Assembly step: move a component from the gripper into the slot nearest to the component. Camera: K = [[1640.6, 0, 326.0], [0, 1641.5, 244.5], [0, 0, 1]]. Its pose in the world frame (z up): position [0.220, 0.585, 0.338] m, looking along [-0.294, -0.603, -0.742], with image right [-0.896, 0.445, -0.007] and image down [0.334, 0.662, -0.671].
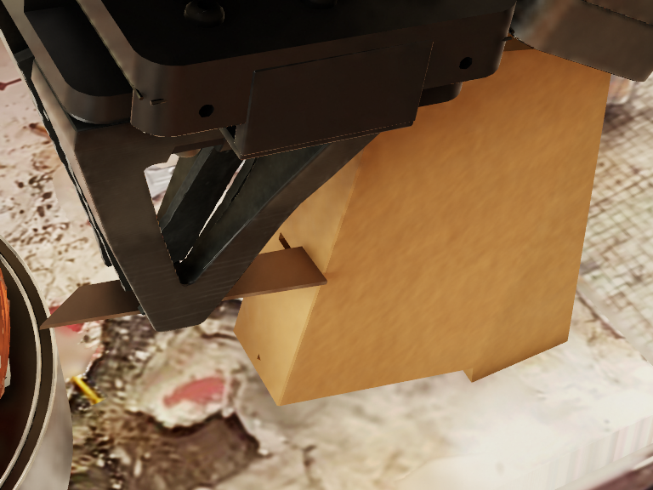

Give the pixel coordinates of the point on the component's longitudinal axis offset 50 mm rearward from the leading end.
(103, 303)

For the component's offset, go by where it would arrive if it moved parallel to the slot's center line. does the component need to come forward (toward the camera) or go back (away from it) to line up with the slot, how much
back, 10 mm

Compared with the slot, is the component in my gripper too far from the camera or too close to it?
It's too close to the camera.

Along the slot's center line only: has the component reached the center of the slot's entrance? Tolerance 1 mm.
Yes

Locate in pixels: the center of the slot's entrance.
(291, 254)

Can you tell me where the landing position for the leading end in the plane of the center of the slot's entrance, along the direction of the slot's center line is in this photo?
(315, 264)

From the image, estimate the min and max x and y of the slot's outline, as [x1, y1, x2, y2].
[278, 231, 305, 277]

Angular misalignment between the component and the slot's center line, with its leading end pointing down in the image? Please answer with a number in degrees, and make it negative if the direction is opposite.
-2

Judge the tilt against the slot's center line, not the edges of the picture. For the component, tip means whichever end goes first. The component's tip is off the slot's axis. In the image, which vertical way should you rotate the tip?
Down

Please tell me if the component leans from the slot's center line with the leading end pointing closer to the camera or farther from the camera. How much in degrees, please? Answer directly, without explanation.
0°

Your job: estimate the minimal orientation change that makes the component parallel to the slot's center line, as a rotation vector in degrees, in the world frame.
[0, -1, -1]

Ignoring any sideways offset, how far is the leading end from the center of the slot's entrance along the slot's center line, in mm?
0 mm

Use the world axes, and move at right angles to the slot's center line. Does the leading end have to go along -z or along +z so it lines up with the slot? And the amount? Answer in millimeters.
-z, 5 mm

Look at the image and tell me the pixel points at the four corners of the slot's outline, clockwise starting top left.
(280, 231), (305, 270), (303, 277), (278, 238)

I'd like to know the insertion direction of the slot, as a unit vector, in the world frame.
[-0.96, 0.00, -0.29]

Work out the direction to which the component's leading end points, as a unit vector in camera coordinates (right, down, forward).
[0.86, -0.15, 0.49]

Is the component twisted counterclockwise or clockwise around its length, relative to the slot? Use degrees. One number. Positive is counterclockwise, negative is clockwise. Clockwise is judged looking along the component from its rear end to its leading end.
2

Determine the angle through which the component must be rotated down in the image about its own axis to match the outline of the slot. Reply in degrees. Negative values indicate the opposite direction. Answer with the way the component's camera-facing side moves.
2

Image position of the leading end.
(314, 265)
